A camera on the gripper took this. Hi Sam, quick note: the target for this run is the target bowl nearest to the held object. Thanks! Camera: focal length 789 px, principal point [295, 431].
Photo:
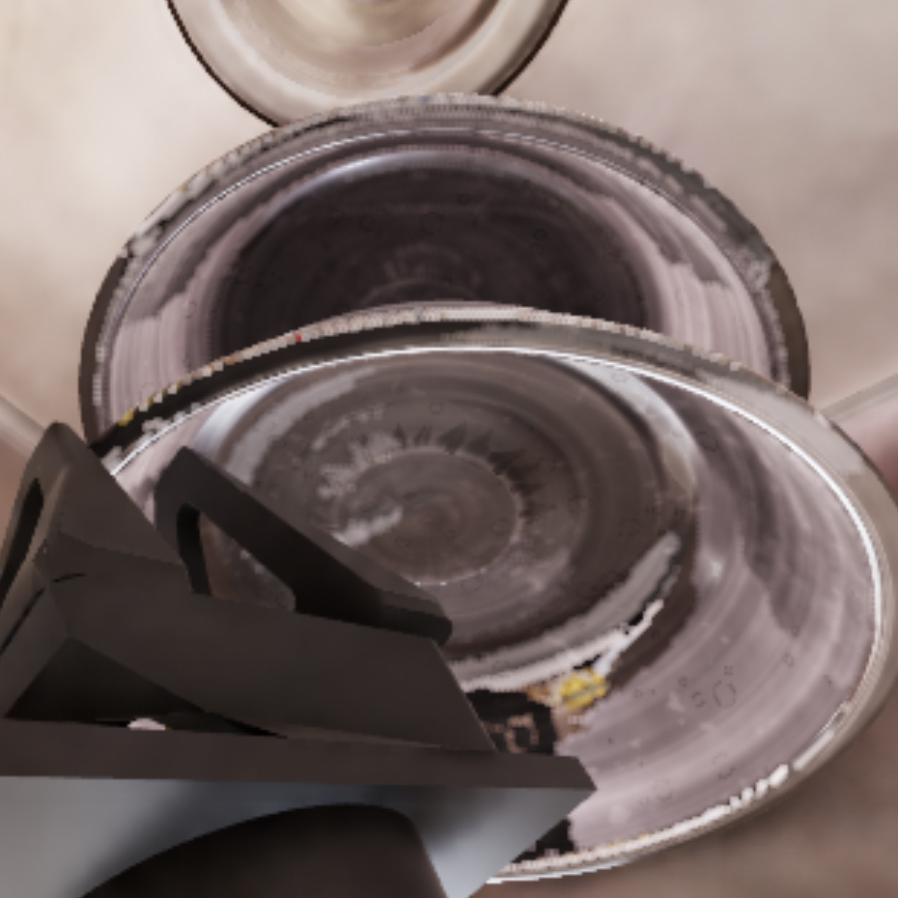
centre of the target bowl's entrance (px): [418, 459]
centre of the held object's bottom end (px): [425, 517]
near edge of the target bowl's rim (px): [414, 130]
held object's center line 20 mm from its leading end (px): [429, 565]
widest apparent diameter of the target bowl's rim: 677 px
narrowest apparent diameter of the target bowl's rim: 521 px
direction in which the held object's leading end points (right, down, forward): [0.08, -0.60, 0.80]
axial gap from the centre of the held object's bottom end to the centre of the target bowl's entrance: 5 mm
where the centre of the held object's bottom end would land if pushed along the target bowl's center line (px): [425, 505]
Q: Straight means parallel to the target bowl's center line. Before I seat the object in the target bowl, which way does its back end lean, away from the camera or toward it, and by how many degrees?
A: Toward the camera, by 2 degrees.
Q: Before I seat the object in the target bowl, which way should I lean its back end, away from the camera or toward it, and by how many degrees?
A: Away from the camera, by 2 degrees.
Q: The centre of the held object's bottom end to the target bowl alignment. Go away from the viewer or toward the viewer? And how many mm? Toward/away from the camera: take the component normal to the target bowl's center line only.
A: 19 mm toward
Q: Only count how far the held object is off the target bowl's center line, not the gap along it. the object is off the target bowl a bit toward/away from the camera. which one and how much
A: away, 19 mm
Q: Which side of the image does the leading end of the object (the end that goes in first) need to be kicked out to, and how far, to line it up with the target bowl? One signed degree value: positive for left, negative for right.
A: -2°
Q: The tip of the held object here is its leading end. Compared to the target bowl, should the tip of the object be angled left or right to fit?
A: Right.
